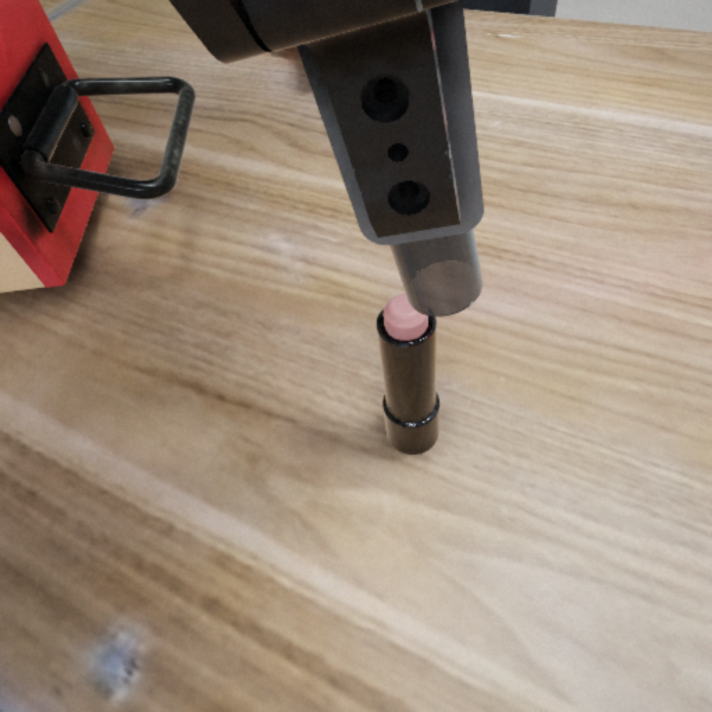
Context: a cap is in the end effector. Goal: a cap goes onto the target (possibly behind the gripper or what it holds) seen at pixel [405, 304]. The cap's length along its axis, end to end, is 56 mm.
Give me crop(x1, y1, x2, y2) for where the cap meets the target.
crop(360, 190, 550, 380)
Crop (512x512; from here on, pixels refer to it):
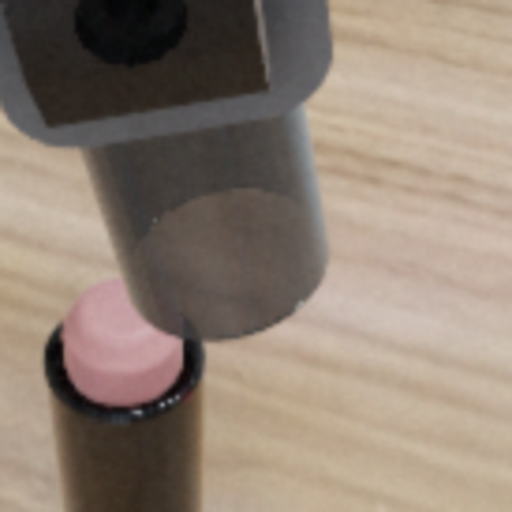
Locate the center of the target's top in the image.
[120, 307]
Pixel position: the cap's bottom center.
[225, 261]
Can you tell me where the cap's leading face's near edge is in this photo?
[229, 340]
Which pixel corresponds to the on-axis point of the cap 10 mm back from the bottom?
[205, 182]
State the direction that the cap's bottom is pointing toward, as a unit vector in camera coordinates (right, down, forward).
[0.30, 0.57, 0.76]
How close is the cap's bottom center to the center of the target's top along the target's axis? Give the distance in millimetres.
5.1 mm
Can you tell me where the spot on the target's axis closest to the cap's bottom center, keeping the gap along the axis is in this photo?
[118, 270]
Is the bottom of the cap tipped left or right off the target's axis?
right
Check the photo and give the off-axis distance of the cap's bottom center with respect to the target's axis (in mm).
9.7 mm
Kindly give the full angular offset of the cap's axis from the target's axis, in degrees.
11 degrees
